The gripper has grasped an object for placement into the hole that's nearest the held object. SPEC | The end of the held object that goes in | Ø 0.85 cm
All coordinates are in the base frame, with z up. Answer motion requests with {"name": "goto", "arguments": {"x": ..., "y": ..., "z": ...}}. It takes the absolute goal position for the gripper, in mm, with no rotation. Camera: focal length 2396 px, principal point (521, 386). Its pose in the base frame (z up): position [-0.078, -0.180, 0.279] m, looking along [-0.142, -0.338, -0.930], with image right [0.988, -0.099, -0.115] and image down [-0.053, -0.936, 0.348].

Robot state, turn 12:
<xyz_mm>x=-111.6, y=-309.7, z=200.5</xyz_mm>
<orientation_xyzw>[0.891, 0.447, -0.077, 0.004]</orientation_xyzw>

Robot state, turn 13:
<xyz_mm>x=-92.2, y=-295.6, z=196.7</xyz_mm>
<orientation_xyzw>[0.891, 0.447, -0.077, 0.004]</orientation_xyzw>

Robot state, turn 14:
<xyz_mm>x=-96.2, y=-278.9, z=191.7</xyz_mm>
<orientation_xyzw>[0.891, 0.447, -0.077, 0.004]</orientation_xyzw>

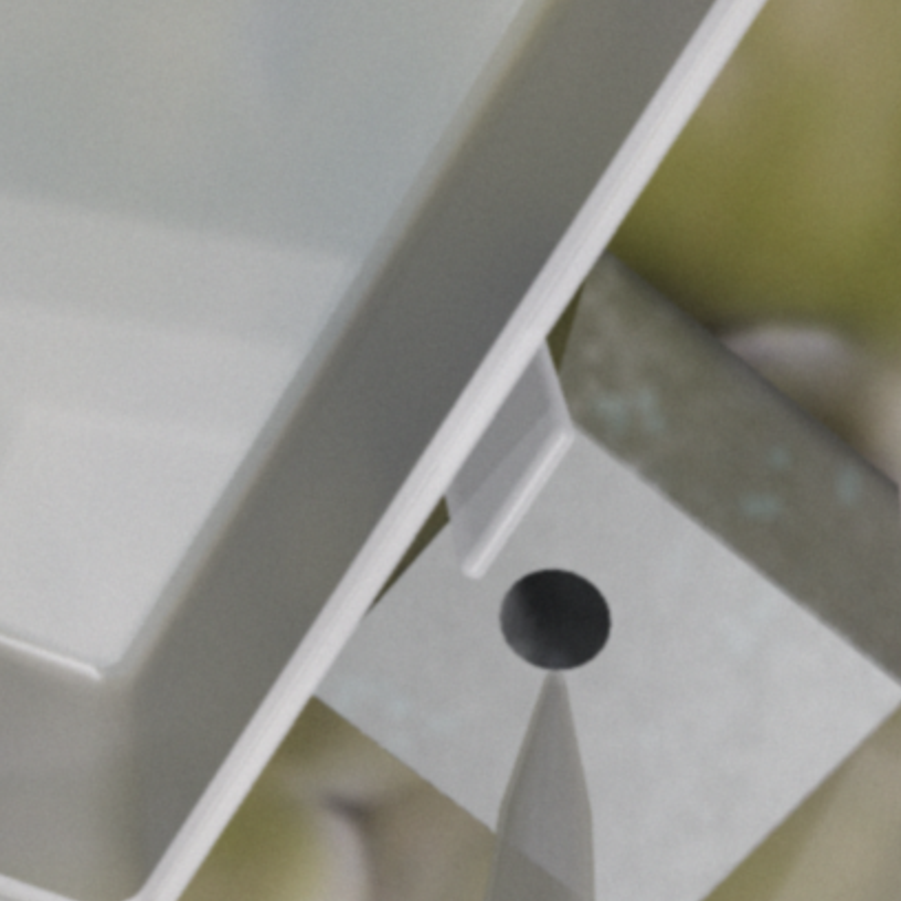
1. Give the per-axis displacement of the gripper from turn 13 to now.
x=-4.0, y=16.7, z=-5.0
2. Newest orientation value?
[0.891, 0.447, -0.077, 0.004]
